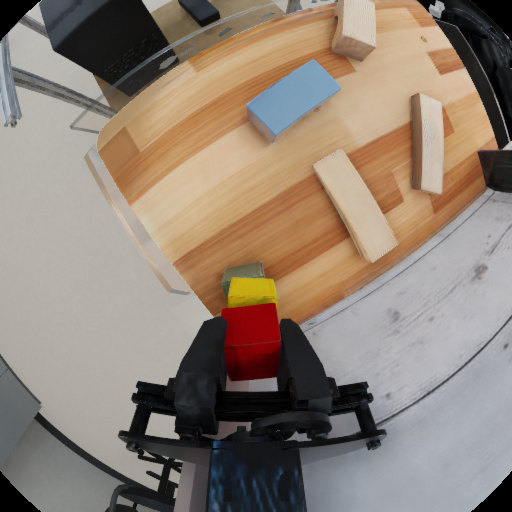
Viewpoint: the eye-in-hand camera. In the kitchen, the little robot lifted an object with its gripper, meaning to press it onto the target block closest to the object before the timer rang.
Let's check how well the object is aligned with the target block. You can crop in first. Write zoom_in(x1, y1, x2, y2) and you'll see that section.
zoom_in(200, 270, 320, 390)
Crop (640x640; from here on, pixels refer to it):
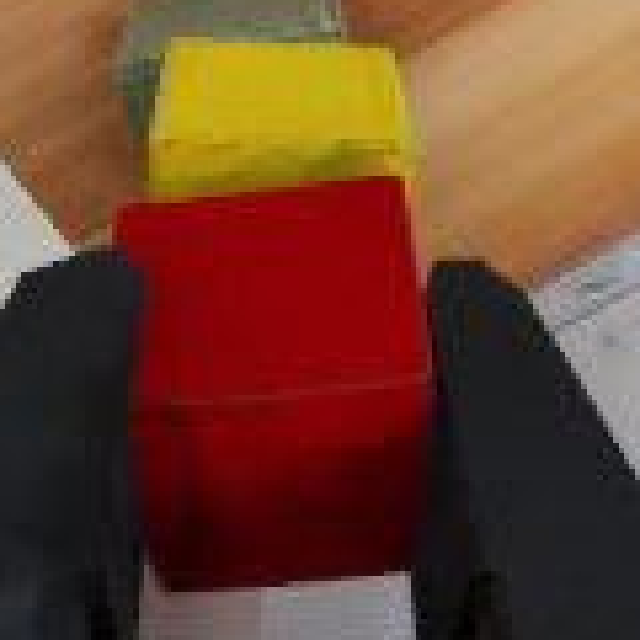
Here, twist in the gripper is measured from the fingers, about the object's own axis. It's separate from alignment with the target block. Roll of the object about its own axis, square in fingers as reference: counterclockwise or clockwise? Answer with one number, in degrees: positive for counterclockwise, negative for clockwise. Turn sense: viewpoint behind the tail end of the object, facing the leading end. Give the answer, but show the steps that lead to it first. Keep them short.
Across its leading end, its midline runs from [142, 304] to [415, 273]
Square in the fingers, that would run from [139, 288] to [415, 290]
So it's rolled about 10° counterclockwise
Answer: 10
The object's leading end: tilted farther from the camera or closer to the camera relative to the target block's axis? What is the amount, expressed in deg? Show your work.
If it were straight, the object would be seen about 34° from end-on
It's seen about 42° from end-on
Its tail end leans 42 - 34 = 8° farther from the camera, so its leading end points closer to the camera
Answer: 8 degrees closer
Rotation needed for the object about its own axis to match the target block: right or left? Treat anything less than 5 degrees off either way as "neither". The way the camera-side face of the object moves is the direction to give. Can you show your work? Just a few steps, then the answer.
Across its leading end, its midline runs from [142, 304] to [415, 273]
Matched to the target block, that would run from [139, 285] to [414, 292]
So it's rolled about 11° left
Answer: right
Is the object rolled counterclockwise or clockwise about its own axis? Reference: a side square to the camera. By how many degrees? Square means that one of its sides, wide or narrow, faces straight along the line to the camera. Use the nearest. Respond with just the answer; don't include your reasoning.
8 degrees counterclockwise
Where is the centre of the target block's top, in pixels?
[278, 257]
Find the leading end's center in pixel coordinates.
[277, 290]
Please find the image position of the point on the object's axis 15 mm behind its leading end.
[279, 391]
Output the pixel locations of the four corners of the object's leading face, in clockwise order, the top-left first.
[114, 205], [402, 170], [425, 362], [169, 391]
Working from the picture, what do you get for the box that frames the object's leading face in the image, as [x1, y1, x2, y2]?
[114, 170, 425, 391]
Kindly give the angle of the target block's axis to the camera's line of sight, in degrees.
32
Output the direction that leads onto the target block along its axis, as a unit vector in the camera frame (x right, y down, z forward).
[-0.02, -0.29, 0.96]
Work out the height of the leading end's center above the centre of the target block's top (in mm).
6.1
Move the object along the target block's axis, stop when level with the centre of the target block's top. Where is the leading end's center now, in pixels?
[277, 260]
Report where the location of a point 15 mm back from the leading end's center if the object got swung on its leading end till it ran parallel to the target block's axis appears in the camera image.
[278, 375]
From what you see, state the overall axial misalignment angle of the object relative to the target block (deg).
8
